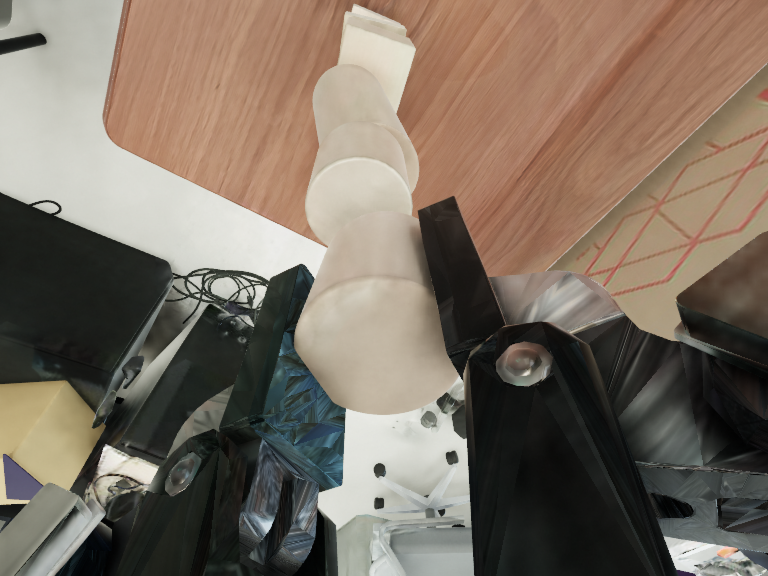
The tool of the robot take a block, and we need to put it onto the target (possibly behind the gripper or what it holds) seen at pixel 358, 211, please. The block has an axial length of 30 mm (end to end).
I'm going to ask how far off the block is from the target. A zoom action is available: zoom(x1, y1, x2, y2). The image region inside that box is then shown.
zoom(130, 40, 550, 460)
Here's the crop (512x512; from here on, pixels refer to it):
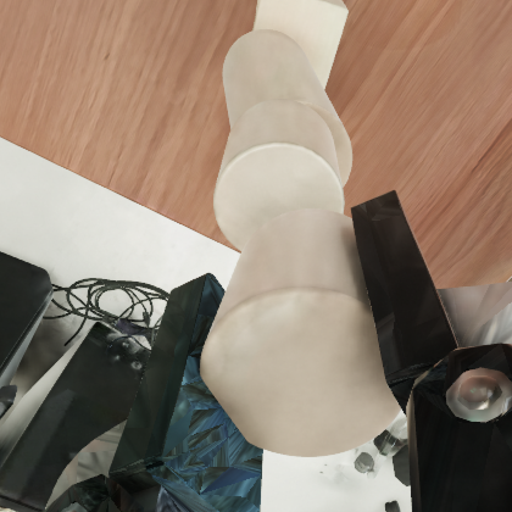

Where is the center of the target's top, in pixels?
(278, 208)

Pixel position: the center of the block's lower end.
(313, 281)

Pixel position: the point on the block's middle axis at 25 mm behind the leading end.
(307, 361)

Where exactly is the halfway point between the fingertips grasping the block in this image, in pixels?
(304, 284)

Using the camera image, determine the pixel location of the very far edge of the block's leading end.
(311, 344)

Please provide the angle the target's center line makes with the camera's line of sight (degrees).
28°

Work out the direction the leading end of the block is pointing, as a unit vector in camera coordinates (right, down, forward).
[0.04, -0.49, 0.87]

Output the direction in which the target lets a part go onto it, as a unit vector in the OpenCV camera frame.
[-0.03, -0.62, 0.78]

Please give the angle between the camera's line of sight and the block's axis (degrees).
27°

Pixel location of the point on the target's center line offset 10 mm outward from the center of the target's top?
(277, 232)

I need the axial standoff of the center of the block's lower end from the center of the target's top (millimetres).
21.5 mm

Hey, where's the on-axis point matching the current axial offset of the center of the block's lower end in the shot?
(276, 264)

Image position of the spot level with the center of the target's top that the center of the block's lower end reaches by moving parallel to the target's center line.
(309, 224)

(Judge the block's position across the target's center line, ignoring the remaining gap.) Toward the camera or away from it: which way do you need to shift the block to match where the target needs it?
Toward

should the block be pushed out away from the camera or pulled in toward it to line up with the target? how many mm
pulled in toward the camera, 3.9 mm

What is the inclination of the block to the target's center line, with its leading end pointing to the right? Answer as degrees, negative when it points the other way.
4

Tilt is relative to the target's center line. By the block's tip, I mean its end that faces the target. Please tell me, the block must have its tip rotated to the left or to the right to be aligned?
To the left.

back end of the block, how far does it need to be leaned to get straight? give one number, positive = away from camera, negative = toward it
+9°

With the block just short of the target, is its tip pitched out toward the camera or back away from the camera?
Back away from the camera
